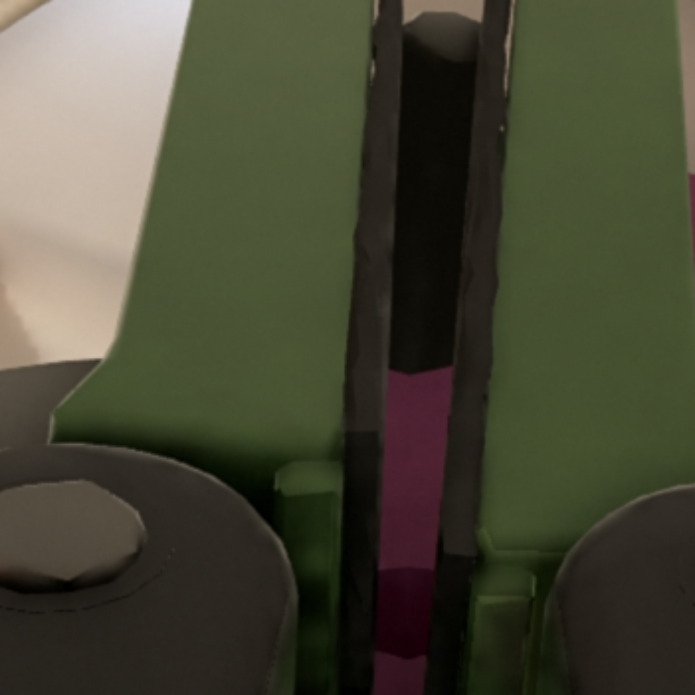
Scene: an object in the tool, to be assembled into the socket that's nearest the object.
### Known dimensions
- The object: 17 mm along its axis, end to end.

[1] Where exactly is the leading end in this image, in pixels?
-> (408, 343)
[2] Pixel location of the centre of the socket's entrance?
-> (407, 607)
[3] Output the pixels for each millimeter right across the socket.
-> 19.8
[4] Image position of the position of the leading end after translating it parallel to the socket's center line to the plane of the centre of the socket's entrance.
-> (406, 556)
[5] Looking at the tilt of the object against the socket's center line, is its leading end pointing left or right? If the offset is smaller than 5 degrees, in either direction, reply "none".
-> Left
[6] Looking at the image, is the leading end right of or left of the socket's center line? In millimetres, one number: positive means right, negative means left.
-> 0
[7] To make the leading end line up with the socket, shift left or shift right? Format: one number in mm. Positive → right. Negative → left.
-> 0
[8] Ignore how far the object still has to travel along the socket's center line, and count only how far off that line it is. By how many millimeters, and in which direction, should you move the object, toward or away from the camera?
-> 4 mm toward the camera
